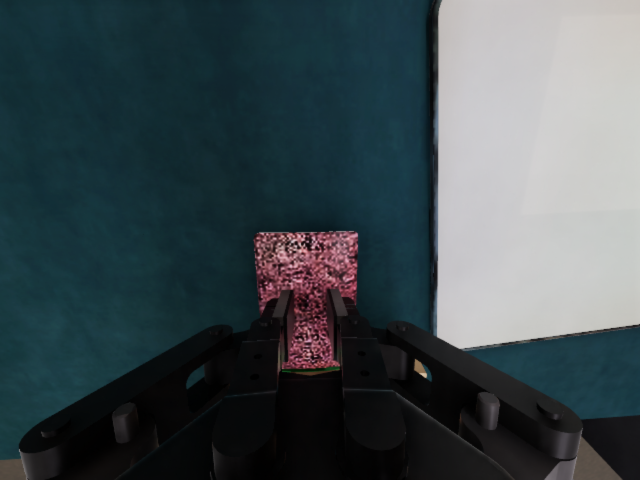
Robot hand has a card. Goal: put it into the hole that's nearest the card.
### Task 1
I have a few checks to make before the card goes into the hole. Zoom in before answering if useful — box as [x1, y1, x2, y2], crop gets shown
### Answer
[210, 210, 400, 400]
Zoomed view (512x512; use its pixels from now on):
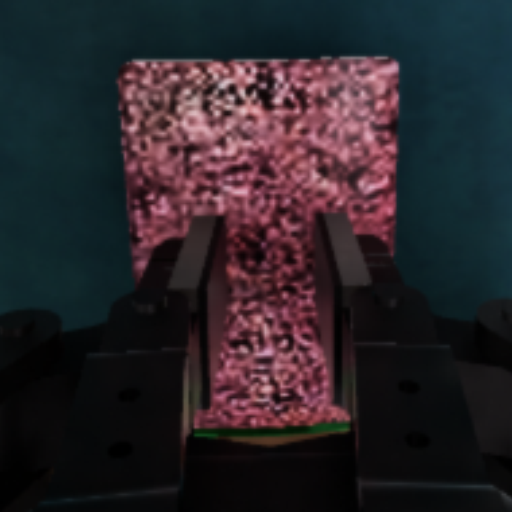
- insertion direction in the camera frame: [0.00, 0.94, 0.33]
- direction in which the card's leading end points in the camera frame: [0.01, 0.96, 0.27]
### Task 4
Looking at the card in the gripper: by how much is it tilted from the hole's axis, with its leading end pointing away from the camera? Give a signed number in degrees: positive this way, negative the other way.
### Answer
-4
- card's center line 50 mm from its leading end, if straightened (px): [263, 236]
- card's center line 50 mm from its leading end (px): [263, 229]
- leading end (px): [267, 423]
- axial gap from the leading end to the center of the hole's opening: 0.7 mm
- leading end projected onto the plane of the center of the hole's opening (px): [267, 426]
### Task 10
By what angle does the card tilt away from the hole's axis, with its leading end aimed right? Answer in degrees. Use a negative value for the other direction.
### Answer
0
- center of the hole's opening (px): [265, 428]
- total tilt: 4°
